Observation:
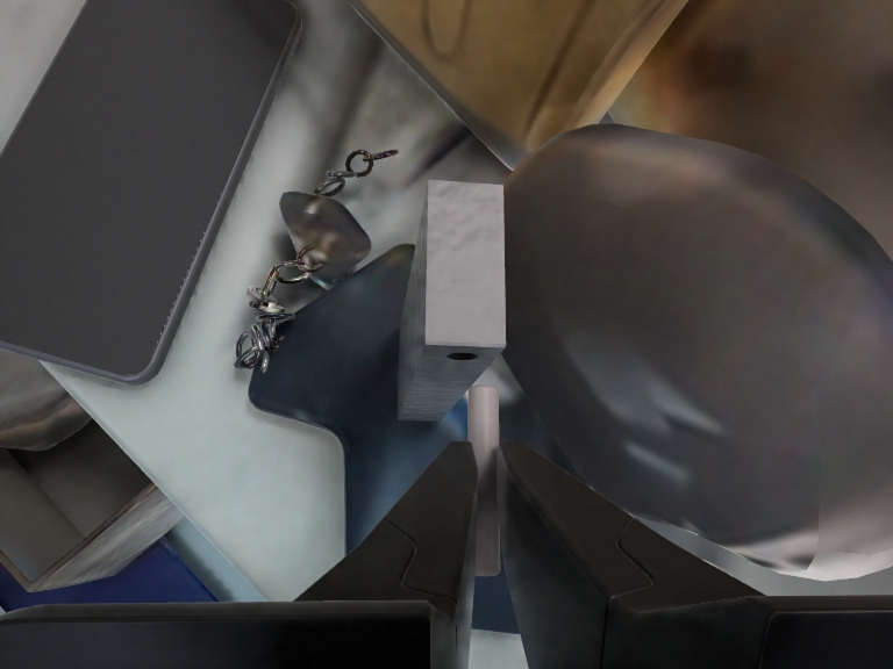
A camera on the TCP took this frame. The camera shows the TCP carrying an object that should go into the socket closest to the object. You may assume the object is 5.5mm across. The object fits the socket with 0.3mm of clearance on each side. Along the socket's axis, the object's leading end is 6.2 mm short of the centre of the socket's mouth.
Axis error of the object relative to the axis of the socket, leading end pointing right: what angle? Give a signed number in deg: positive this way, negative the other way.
0
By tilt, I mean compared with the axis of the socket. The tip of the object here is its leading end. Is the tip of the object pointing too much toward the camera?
Yes
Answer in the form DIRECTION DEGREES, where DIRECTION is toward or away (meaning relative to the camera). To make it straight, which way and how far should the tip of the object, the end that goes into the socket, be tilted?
away 4
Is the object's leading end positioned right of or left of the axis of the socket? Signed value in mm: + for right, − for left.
3.9
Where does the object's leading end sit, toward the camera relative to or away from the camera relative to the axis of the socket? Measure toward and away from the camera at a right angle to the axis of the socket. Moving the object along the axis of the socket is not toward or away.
Toward
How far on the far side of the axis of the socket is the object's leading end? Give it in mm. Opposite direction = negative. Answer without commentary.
-2.3
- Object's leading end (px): (483, 386)
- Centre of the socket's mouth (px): (462, 356)
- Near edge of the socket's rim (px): (462, 352)
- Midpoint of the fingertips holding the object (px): (479, 470)
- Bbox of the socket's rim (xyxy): [446, 352, 479, 360]
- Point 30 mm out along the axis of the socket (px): (462, 520)
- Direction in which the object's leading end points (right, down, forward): [0.01, -0.98, 0.19]
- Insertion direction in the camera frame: [0.01, -0.96, 0.27]
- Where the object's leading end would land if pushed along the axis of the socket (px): (483, 353)
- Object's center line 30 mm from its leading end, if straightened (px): (484, 558)
